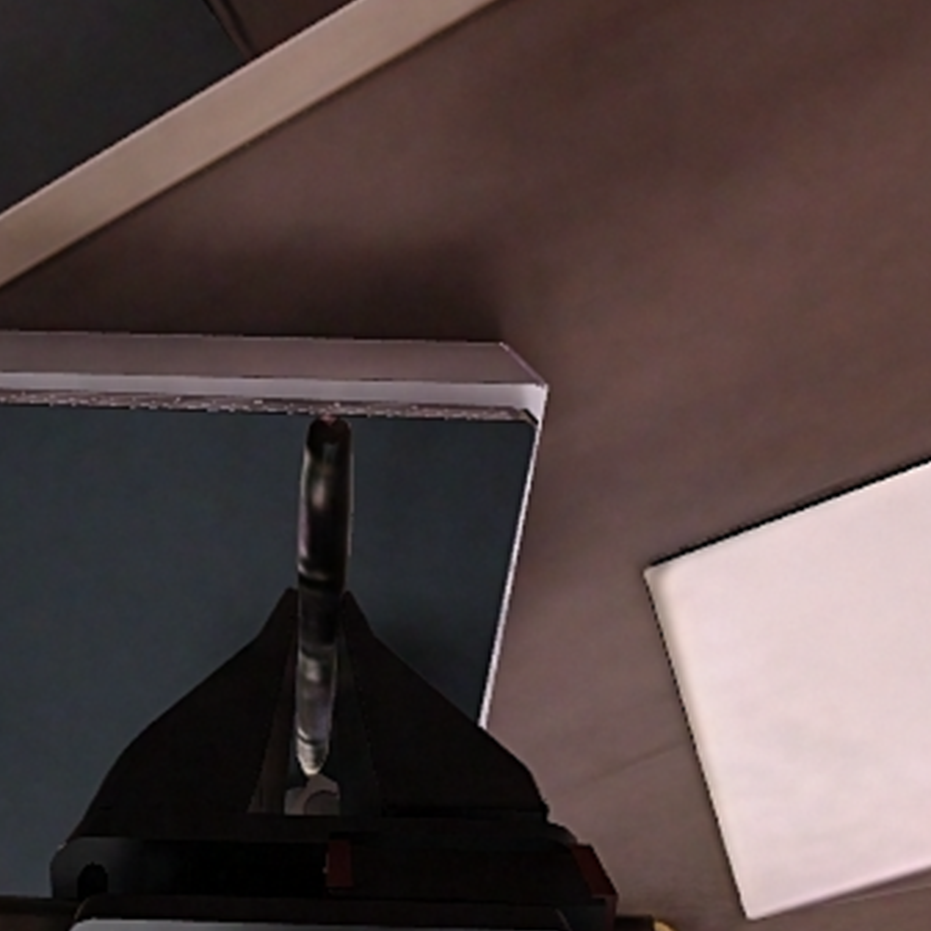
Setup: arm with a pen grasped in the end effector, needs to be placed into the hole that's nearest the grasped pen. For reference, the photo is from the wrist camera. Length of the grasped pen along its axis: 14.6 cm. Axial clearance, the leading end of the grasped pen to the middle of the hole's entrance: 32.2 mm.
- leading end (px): (311, 771)
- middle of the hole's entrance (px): (325, 812)
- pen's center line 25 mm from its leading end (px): (313, 737)
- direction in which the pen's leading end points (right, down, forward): [-0.03, 0.69, 0.73]
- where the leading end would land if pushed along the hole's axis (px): (308, 815)
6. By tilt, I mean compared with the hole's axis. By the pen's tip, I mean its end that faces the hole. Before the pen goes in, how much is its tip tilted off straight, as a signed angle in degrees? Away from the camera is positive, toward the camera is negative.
+4.8°
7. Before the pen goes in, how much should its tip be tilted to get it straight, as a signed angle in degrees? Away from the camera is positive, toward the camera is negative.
-4.8°
